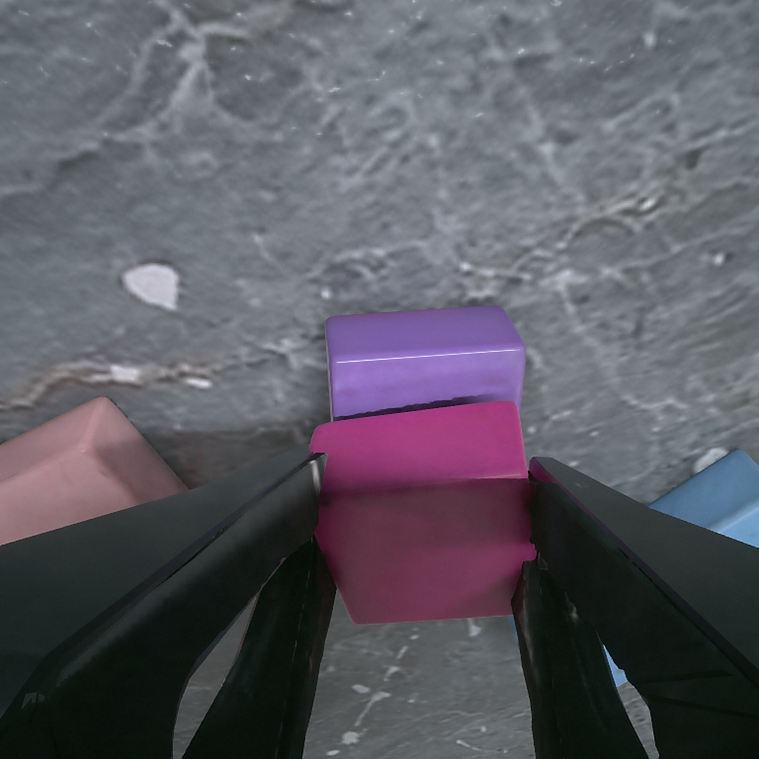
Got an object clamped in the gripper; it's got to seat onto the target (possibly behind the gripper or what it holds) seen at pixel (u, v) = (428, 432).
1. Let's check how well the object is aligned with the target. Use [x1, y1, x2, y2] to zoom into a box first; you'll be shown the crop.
[260, 260, 630, 630]
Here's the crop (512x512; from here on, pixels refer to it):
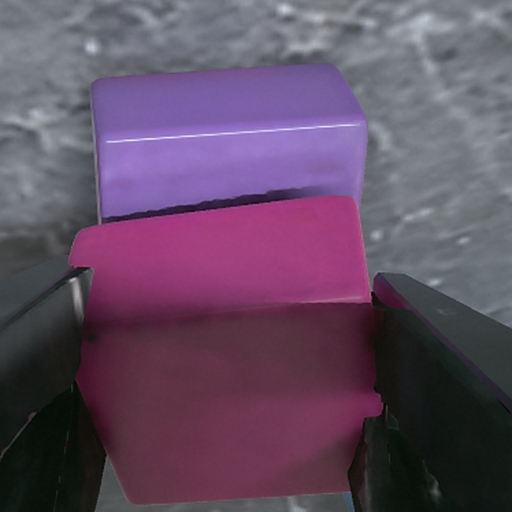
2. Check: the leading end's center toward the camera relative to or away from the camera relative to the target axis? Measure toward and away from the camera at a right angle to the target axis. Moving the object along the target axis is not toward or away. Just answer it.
away
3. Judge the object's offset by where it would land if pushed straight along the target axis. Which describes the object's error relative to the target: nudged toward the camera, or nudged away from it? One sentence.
It's nudged away from the camera.
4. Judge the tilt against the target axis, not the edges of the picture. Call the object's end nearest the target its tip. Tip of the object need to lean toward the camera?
No
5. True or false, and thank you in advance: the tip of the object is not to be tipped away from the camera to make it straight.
False
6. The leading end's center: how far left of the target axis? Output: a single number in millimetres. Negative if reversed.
+1.9
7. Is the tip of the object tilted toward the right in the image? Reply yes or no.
yes
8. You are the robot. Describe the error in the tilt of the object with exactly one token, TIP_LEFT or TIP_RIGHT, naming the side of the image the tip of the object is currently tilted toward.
TIP_RIGHT
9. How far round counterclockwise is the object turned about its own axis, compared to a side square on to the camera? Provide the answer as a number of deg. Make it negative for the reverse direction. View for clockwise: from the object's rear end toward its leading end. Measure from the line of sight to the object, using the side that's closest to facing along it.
+11
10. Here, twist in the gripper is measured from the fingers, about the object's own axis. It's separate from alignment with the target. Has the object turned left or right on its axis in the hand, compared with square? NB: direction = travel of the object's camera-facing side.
left
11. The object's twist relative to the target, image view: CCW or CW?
CCW
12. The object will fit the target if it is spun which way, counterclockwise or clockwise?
clockwise
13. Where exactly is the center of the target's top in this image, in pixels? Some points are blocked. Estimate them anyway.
(233, 239)
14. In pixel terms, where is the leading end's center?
(236, 307)
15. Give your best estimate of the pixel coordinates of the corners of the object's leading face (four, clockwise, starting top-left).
(73, 223), (356, 187), (382, 382), (140, 403)
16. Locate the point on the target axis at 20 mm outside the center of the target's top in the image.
(270, 359)
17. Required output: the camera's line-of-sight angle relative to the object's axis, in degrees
46°
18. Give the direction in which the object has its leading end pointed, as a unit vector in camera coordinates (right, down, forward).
[0.08, -0.60, 0.80]
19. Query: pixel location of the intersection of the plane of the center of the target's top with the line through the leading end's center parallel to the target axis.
(229, 281)
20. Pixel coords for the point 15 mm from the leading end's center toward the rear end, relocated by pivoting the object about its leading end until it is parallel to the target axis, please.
(263, 403)
